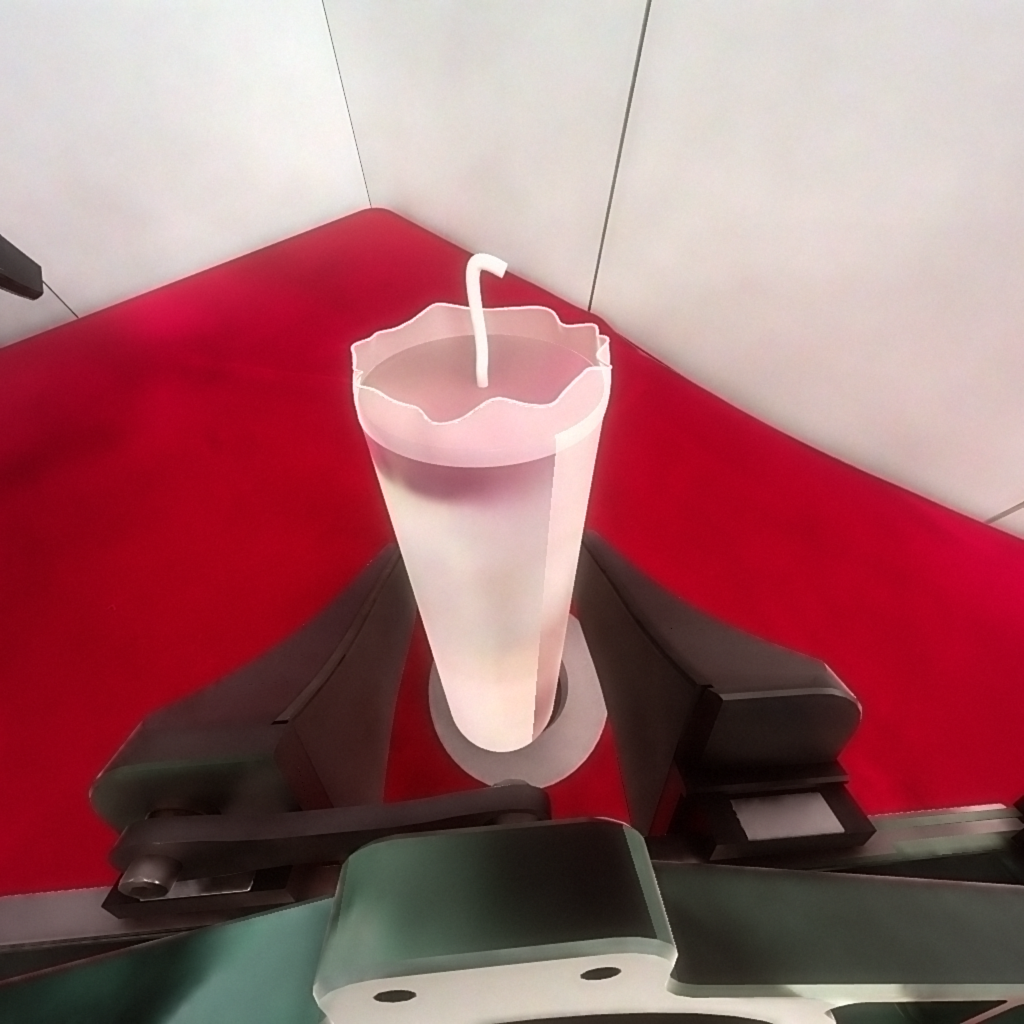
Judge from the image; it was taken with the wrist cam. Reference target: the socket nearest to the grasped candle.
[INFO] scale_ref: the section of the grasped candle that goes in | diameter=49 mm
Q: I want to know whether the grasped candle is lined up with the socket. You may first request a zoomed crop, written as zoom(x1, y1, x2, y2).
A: zoom(150, 370, 770, 990)
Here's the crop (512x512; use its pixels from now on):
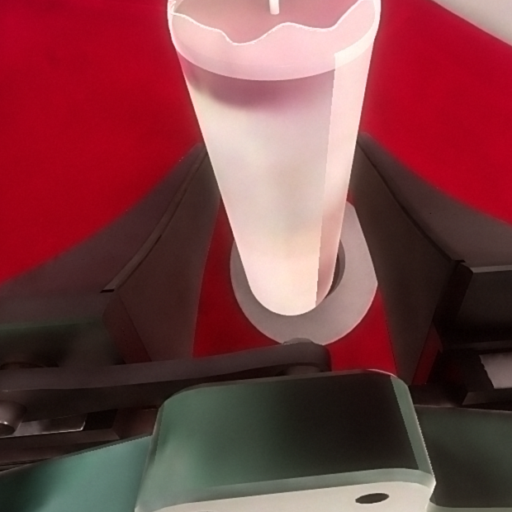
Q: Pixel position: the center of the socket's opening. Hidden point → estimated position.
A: [304, 257]
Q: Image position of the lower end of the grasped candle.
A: [290, 267]
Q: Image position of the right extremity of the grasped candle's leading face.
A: [333, 267]
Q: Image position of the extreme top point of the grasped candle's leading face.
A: [291, 227]
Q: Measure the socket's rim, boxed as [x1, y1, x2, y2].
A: [264, 216, 345, 303]
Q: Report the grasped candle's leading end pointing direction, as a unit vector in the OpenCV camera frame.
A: [0.00, 0.72, 0.70]
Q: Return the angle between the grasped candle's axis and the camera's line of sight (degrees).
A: 21.2
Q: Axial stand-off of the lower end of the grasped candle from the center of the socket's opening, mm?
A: Unclear when looking along the axis: roughly 0 to 15 mm. A look from the side would help.
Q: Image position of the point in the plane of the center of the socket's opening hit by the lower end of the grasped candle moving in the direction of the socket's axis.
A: [290, 270]
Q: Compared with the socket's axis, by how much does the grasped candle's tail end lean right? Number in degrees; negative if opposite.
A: -1.4
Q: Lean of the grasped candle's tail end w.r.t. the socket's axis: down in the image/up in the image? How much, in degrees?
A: 14.3 degrees up
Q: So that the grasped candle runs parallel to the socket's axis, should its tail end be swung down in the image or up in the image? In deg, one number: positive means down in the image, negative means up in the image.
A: 14.3
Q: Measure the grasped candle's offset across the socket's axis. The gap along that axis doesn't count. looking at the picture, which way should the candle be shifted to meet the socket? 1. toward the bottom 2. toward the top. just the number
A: 2
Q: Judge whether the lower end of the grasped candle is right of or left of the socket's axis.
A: left
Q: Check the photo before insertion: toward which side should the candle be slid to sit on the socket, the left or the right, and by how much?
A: The right, 8.7 mm
